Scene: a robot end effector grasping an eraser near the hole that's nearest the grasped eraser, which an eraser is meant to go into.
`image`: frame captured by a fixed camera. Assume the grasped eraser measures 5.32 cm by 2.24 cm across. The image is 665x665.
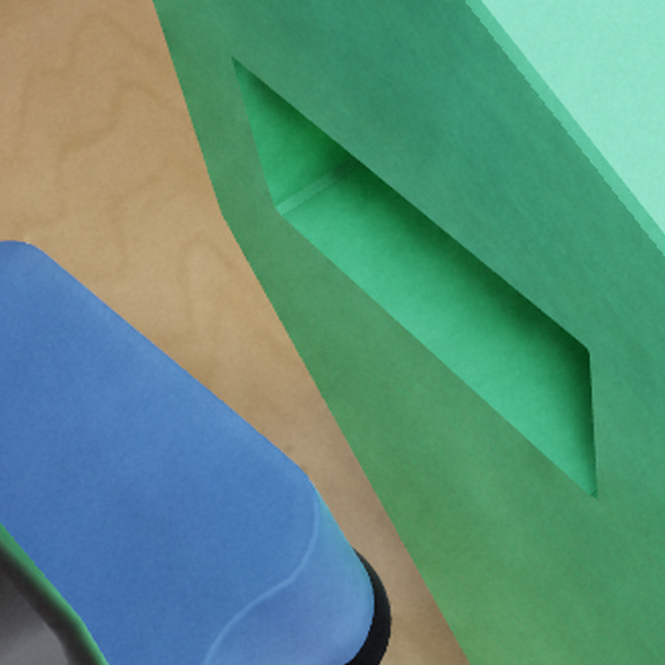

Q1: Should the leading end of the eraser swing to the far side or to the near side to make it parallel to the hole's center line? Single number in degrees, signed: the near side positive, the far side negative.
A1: -5
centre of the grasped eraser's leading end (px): (209, 403)
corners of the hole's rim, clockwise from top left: (230, 54), (591, 351), (597, 502), (273, 209)
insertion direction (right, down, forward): [0.78, -0.54, 0.33]
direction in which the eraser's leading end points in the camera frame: [0.68, -0.69, 0.25]
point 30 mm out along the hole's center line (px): (156, 439)
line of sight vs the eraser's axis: 85°
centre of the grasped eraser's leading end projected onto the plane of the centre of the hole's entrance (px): (405, 267)
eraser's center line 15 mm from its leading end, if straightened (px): (73, 496)
